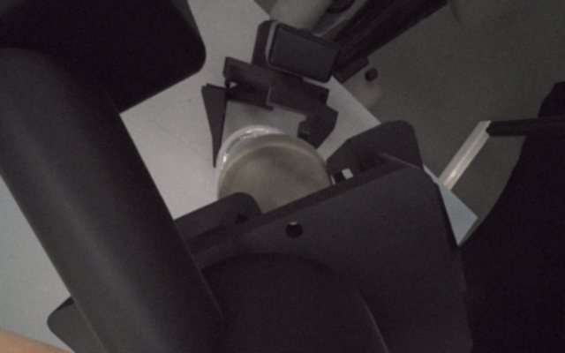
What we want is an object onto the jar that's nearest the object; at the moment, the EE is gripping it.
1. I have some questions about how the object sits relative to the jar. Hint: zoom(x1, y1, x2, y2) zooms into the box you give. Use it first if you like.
zoom(150, 70, 340, 260)
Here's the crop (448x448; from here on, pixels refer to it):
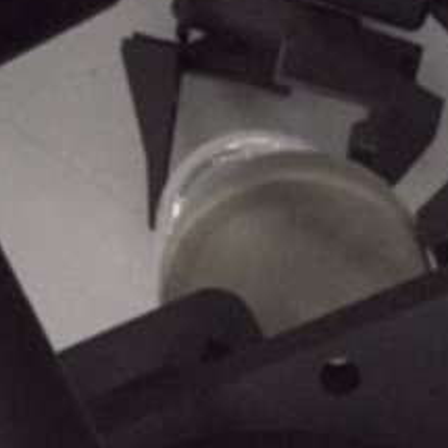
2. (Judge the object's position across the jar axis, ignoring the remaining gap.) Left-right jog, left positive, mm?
5.0 mm
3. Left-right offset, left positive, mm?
-5.0 mm
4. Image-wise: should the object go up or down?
Up
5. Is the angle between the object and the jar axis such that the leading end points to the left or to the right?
right
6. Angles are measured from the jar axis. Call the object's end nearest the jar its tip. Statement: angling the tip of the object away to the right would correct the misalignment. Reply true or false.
false
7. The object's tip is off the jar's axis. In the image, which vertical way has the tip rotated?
Up
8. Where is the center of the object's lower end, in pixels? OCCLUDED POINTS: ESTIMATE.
[296, 280]
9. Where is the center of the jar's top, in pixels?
[267, 239]
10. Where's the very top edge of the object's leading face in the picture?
[296, 149]
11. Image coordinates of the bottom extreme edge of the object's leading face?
[297, 389]
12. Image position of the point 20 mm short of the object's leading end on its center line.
[296, 308]
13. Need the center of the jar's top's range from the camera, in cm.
19.1 cm
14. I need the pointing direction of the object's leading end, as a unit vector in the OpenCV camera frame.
[-0.03, -0.35, 0.93]
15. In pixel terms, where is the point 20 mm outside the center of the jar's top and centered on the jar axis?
[276, 246]
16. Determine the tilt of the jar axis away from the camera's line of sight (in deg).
11 degrees
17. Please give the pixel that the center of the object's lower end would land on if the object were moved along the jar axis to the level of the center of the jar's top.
[281, 264]
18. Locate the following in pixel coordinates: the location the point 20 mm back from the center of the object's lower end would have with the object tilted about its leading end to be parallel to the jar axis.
[310, 294]
